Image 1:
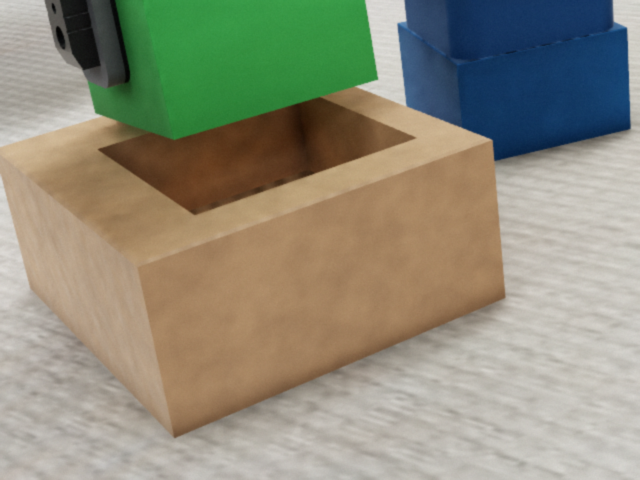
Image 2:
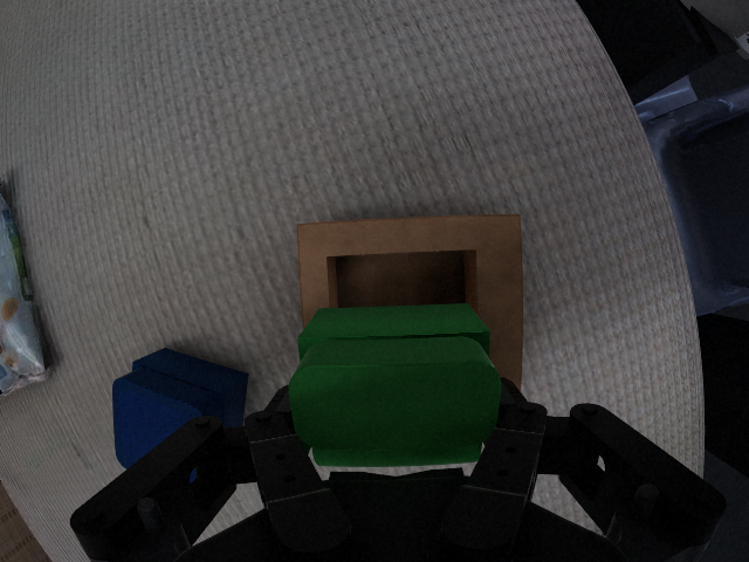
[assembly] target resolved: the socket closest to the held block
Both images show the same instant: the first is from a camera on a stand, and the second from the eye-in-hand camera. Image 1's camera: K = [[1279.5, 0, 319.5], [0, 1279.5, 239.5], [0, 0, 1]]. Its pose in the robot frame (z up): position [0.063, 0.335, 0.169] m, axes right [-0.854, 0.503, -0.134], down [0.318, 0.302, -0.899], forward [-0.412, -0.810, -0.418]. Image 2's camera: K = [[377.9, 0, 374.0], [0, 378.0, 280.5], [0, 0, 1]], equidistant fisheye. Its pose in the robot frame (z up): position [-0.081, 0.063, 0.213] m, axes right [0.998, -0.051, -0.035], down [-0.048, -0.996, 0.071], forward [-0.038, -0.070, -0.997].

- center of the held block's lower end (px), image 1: [231, 96]
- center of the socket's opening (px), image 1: [251, 143]
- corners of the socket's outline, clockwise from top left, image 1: [96, 149], [296, 87], [417, 138], [194, 215]
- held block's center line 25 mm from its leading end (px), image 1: [213, 11]
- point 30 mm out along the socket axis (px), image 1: [233, 39]
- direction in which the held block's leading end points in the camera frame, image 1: [0.18, 0.93, 0.31]
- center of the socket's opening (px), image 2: [405, 327]
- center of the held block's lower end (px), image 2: [395, 375]
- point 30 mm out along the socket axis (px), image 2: [408, 343]
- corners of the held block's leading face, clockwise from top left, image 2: [318, 308], [468, 303], [463, 431], [331, 434]
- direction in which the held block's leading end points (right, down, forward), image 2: [0.05, -0.19, 0.98]
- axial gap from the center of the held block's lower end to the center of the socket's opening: 7.9 mm
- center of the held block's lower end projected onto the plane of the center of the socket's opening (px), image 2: [395, 369]
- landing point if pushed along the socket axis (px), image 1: [235, 122]
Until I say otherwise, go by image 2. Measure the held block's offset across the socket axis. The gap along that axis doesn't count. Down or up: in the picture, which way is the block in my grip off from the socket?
down
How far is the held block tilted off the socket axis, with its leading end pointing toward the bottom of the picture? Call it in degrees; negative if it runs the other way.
-7
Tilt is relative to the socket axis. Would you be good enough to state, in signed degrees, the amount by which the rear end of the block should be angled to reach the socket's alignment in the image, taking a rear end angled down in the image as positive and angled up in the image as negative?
-7°
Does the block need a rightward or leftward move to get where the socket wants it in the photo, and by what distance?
Rightward, 4.2 mm
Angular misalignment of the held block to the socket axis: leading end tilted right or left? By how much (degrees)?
right, 1°
